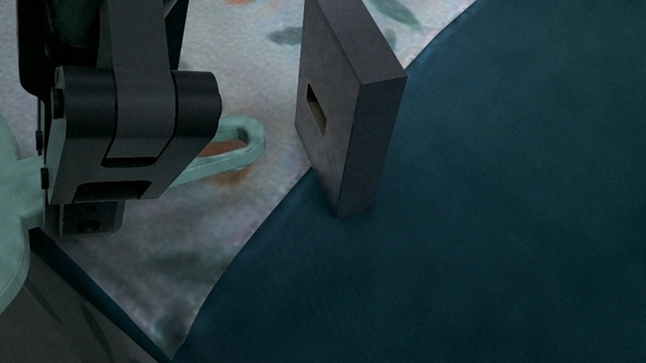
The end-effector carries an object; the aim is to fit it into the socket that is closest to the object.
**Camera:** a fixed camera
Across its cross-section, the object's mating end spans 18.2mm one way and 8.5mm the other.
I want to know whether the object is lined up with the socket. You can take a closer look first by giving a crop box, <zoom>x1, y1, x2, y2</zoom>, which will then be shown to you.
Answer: <zoom>200, 30, 350, 180</zoom>
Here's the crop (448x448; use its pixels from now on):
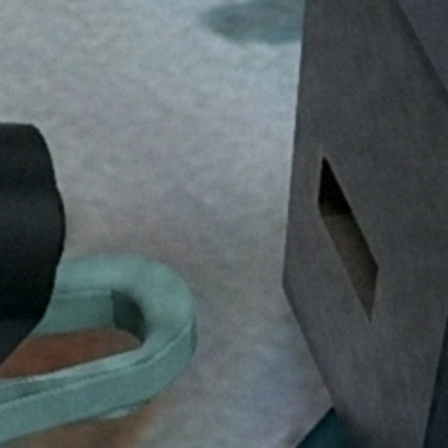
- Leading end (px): [193, 309]
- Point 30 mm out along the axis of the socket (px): [98, 284]
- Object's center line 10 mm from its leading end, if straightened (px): [109, 327]
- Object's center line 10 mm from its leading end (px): [109, 329]
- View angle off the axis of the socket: 73°
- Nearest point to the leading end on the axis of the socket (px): [185, 267]
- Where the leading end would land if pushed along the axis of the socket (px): [353, 277]
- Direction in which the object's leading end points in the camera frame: [0.94, -0.24, 0.26]
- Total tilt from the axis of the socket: 2°
